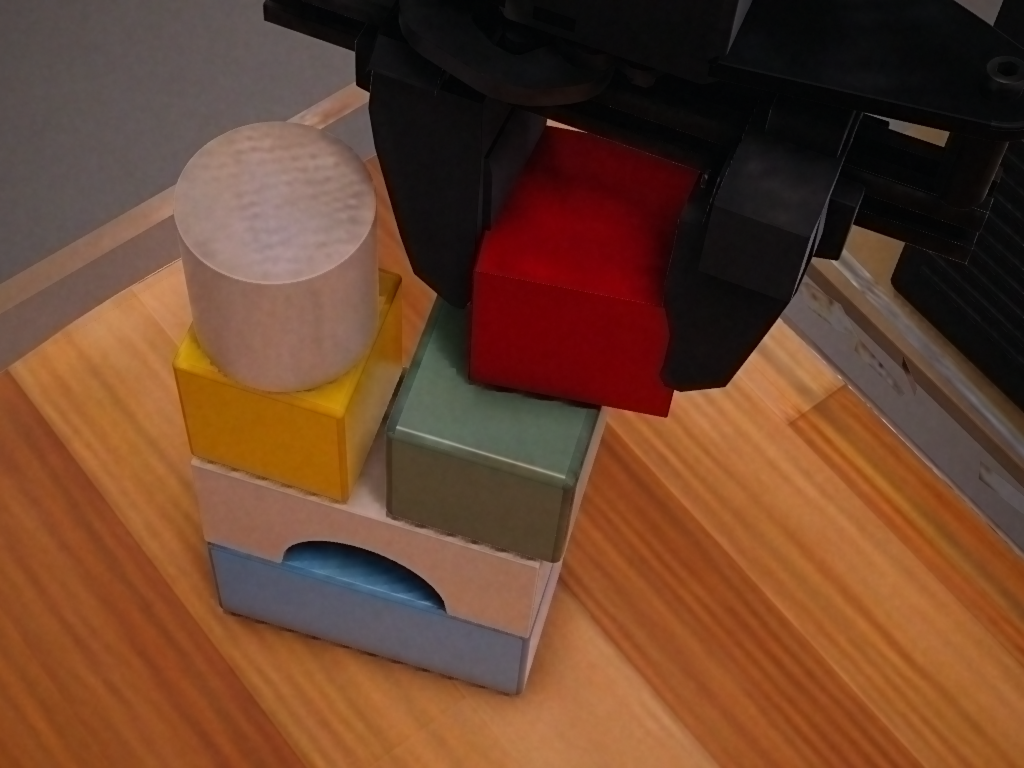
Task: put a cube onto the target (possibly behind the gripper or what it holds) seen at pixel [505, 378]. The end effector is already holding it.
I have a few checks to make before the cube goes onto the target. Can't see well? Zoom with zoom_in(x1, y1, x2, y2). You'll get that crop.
zoom_in(280, 0, 880, 600)
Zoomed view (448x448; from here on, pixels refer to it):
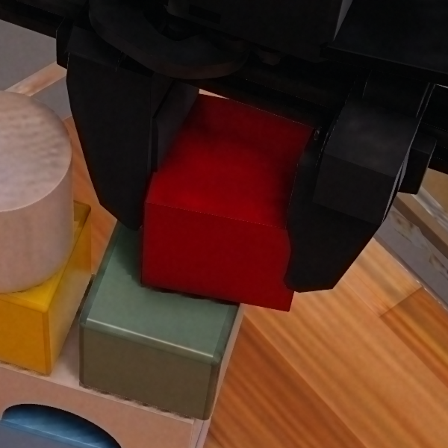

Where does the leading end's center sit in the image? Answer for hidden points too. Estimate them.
(226, 241)

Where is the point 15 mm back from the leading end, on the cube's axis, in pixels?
(232, 199)

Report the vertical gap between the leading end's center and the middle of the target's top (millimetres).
1.5

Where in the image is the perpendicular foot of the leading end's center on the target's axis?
(169, 278)

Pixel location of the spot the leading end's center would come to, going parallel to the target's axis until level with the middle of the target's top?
(225, 245)

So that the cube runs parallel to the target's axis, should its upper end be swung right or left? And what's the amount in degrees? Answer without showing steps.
0°

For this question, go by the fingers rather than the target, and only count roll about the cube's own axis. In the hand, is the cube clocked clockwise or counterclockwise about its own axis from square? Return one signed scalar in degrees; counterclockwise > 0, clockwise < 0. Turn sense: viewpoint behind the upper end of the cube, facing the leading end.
11

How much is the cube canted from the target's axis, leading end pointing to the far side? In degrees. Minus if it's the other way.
0

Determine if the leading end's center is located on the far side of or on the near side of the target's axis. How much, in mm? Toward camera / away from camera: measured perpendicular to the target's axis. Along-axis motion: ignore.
10.9 mm to the far side

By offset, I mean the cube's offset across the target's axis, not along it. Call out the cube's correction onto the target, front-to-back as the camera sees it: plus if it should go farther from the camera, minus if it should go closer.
-10.9 mm

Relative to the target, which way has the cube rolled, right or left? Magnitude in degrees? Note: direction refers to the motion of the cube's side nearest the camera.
6° right

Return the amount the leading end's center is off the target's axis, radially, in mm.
15.3
